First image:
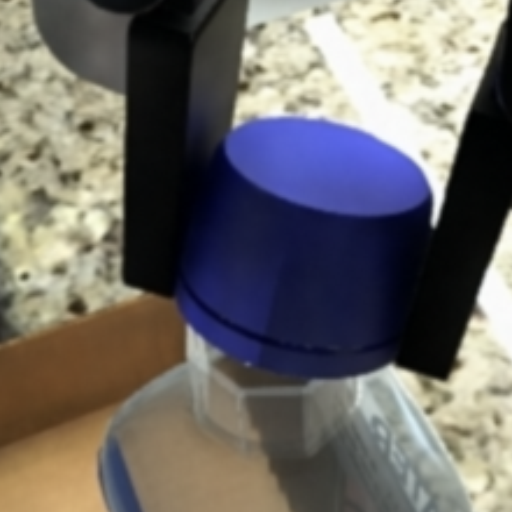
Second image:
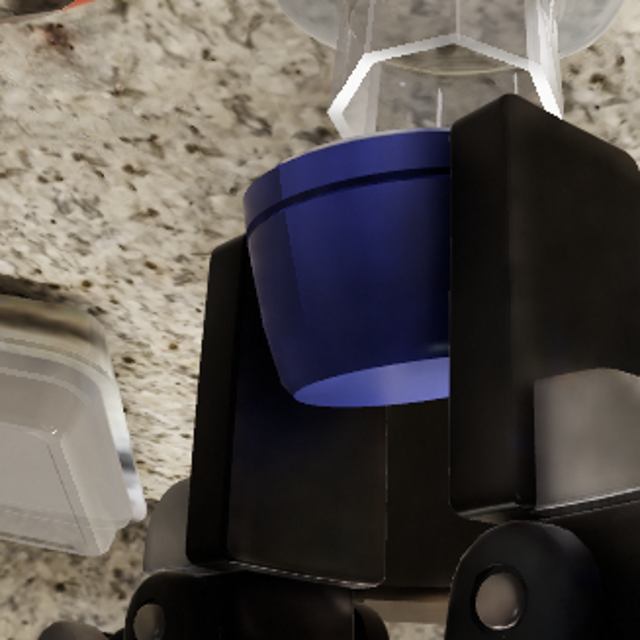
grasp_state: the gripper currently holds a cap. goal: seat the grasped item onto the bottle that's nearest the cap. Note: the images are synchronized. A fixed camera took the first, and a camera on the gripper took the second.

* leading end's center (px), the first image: [292, 312]
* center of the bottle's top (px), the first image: [271, 324]
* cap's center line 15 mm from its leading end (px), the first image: [317, 211]
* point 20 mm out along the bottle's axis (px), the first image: [265, 226]
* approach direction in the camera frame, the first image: [0.05, 0.50, 0.86]
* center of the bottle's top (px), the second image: [447, 120]
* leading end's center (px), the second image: [391, 182]
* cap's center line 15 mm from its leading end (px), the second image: [410, 320]
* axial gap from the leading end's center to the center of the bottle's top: 9 mm
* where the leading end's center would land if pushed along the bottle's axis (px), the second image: [395, 123]
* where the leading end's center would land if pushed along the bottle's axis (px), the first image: [294, 351]

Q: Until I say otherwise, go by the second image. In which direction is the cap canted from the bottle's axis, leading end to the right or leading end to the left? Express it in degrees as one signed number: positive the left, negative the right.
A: 11

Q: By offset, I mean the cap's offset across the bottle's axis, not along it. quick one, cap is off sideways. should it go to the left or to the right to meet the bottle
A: to the right

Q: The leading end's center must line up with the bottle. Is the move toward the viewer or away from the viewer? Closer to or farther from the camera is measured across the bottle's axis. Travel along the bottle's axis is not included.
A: toward

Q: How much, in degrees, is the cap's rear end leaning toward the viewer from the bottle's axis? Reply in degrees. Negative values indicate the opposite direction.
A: -20
